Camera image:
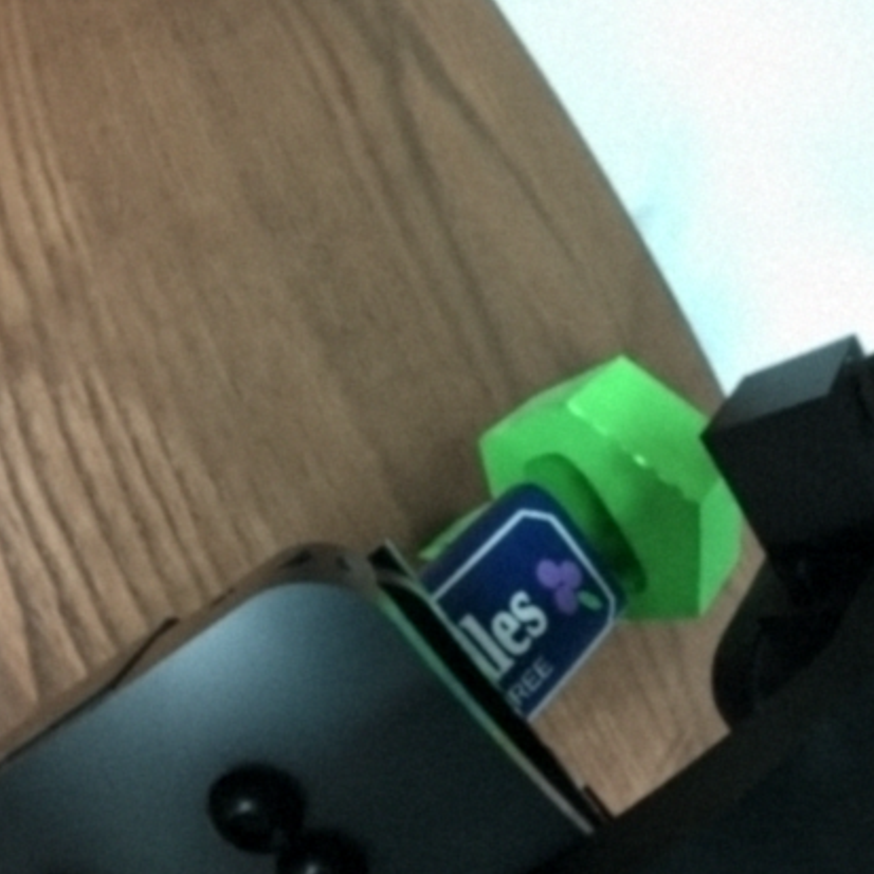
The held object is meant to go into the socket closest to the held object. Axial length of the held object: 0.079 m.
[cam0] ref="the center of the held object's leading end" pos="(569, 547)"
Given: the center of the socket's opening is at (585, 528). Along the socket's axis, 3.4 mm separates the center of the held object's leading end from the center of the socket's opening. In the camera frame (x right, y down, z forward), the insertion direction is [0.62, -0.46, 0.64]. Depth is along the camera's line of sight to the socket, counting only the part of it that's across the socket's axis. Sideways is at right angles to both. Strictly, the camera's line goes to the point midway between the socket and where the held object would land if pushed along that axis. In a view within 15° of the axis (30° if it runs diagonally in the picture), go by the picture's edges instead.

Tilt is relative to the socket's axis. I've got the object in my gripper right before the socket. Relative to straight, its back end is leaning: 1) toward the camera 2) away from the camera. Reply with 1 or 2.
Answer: 2
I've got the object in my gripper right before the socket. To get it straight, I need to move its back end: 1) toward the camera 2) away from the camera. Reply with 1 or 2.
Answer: 1
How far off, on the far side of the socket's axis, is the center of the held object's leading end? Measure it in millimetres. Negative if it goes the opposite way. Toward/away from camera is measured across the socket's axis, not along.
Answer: +5.1
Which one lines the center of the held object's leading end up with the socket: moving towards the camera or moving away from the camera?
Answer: towards
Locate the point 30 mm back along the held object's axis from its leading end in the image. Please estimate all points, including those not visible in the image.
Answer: (486, 635)
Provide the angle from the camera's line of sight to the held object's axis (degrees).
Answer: 64 degrees
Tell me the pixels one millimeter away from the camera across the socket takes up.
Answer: 2.5
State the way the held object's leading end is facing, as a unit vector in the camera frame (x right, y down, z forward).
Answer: [0.64, -0.55, 0.54]
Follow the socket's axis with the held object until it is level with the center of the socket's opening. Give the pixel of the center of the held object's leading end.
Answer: (577, 538)
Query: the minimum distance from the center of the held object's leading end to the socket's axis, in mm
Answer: 5.2 mm
